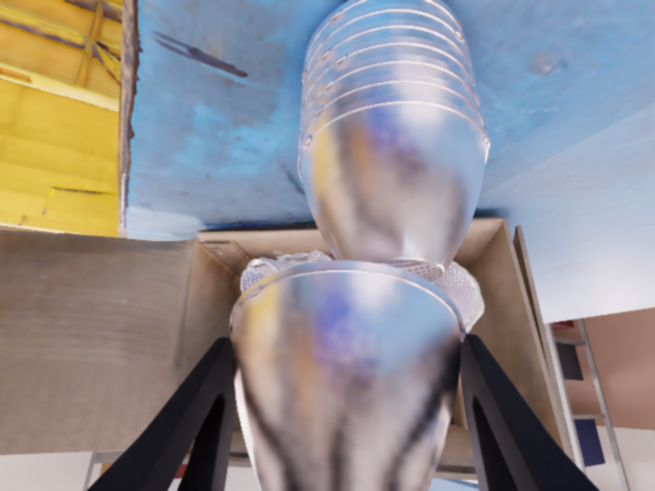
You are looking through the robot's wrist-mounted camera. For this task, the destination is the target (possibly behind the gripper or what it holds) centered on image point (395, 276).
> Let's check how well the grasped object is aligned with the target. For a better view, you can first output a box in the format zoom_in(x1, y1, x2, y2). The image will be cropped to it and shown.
zoom_in(190, 101, 580, 491)
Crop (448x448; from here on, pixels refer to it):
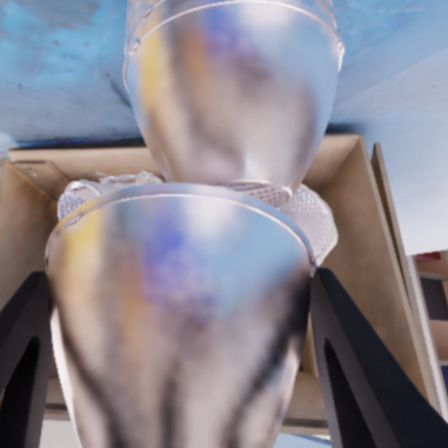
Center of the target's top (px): (235, 200)
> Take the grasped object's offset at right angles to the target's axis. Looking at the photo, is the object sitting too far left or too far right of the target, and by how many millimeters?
Too far left, 17.1 mm
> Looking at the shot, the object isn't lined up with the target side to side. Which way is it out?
Left
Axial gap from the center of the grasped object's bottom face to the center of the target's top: 20.8 mm
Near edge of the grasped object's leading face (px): (164, 181)
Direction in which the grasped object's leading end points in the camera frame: [0.05, -0.69, 0.72]
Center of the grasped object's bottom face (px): (176, 272)
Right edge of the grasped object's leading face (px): (311, 271)
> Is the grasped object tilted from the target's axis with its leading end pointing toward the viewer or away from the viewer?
Away
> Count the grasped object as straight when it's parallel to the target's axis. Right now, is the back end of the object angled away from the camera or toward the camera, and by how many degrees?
Toward the camera, 23 degrees
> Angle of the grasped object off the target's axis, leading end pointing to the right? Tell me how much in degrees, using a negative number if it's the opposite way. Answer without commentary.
-1
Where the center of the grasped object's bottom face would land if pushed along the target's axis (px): (177, 200)
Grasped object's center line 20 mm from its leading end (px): (175, 346)
